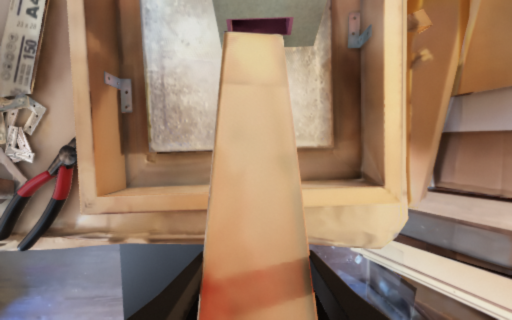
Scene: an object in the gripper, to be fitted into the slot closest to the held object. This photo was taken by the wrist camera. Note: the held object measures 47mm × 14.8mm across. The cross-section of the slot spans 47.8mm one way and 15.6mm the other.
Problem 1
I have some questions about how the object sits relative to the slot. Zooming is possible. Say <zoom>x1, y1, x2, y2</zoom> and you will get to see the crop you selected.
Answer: <zoom>130, 0, 400, 270</zoom>
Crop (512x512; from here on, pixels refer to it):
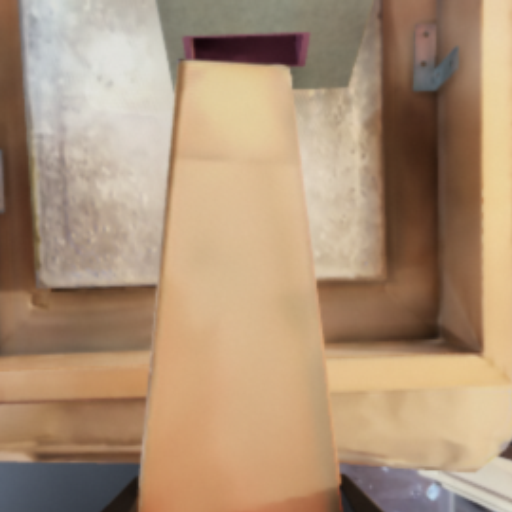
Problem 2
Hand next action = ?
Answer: Tilt the object's tail end 15 degrees away from the camera, pivoting on its leading end. Turn it 5 degrees counterclockwise, as seen from its tail end. Move the object 6 mm right and 1 mm towards the camera. Then slide it straight in.
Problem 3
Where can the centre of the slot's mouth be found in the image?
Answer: (246, 52)
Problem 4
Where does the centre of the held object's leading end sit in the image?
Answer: (233, 77)
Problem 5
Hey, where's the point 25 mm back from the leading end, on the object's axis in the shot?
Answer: (234, 112)
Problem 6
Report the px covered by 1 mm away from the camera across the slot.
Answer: 1.9
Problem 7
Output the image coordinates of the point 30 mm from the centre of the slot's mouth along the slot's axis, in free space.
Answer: (249, 107)
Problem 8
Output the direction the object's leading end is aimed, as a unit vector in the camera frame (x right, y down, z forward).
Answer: [-0.03, -0.84, 0.54]
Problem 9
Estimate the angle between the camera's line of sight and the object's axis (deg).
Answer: 30
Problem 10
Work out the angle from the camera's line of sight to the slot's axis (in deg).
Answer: 42
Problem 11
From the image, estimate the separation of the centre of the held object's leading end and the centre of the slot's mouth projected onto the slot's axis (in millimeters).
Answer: 12
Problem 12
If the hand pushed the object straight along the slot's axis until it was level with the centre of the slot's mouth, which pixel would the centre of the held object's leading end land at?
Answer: (232, 55)
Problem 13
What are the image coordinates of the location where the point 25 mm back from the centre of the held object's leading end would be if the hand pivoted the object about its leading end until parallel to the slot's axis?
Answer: (235, 125)
